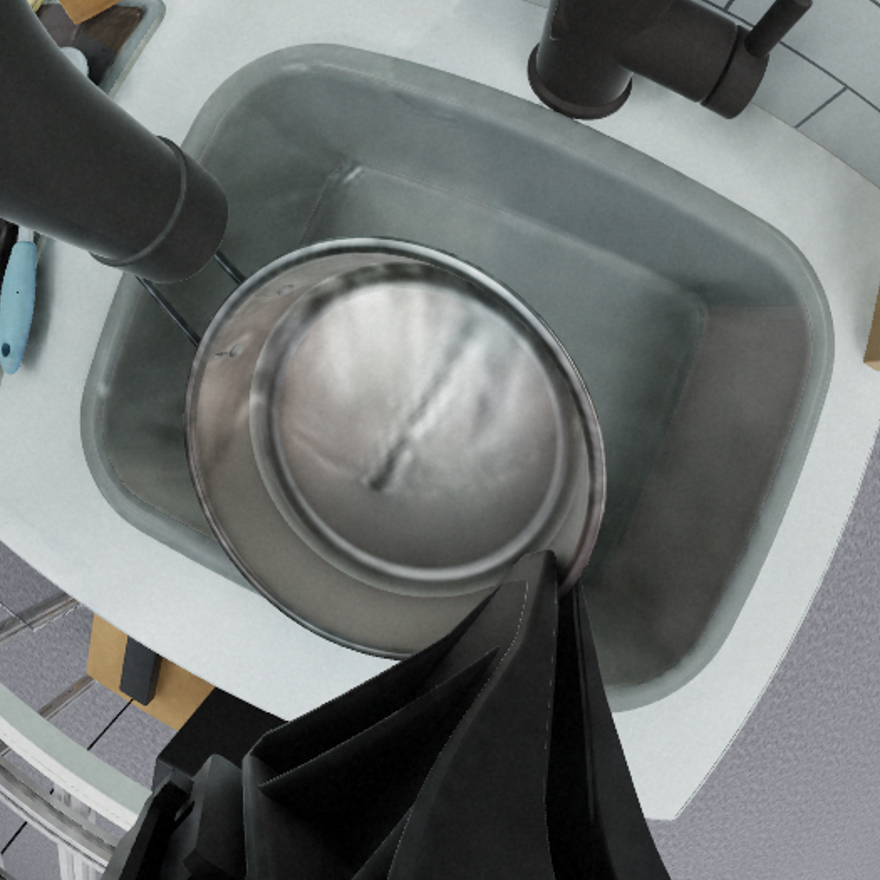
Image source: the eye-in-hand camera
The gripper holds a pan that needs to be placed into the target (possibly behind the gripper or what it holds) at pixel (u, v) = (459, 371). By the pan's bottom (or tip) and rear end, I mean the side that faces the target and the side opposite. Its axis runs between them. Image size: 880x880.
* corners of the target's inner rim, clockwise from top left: [258, 47], [836, 283], [664, 710], [80, 466]
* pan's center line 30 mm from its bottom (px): [359, 482]
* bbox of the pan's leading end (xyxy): [267, 269, 576, 578]
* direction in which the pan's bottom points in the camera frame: [0.24, -0.22, 0.95]
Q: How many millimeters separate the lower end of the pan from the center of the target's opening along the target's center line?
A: Hard to tell from nearly end-on: roughly 15 to 31 mm. A side view would help.
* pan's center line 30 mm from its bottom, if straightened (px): [391, 451]
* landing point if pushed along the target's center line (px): [413, 431]
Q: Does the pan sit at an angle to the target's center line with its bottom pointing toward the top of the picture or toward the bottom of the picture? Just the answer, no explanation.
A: up
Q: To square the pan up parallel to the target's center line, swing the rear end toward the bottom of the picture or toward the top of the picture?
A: up
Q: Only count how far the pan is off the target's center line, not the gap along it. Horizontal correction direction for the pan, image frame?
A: right
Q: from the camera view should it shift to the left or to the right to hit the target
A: to the right
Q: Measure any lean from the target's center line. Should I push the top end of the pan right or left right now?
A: Right
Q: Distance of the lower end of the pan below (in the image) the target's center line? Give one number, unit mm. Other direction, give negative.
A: 18
